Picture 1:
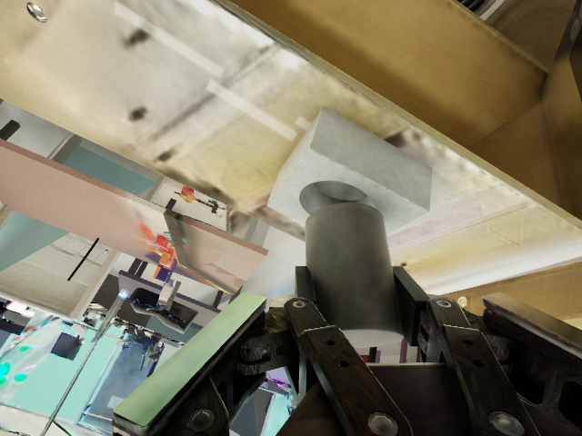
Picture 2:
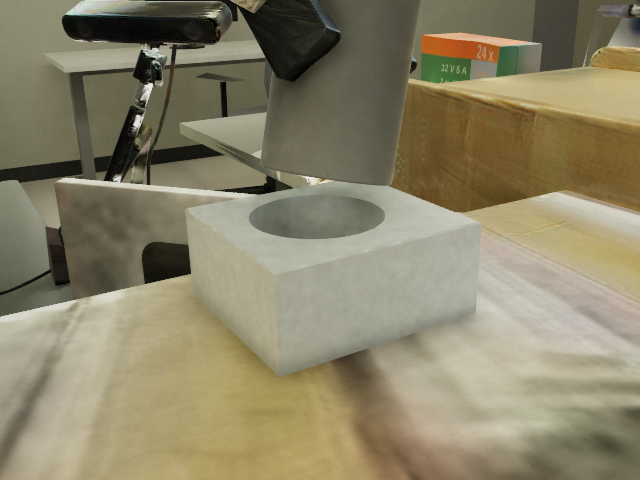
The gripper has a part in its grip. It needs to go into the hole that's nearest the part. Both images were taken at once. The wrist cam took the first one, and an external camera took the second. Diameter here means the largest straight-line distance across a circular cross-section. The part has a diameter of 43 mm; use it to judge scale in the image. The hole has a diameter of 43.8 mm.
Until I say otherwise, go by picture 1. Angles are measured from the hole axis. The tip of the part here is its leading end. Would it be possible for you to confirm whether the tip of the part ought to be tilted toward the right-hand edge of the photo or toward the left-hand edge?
It ought to be tilted toward the right-hand edge.
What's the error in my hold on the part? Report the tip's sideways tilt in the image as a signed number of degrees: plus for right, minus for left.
-15°
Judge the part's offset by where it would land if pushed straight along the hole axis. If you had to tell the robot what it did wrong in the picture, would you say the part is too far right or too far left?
I'd say it's too far right.
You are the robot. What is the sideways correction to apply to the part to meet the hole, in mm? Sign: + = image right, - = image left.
-6.7 mm
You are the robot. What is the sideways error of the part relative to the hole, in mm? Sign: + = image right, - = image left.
+6.7 mm
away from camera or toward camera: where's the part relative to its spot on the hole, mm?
toward camera, 1.1 mm
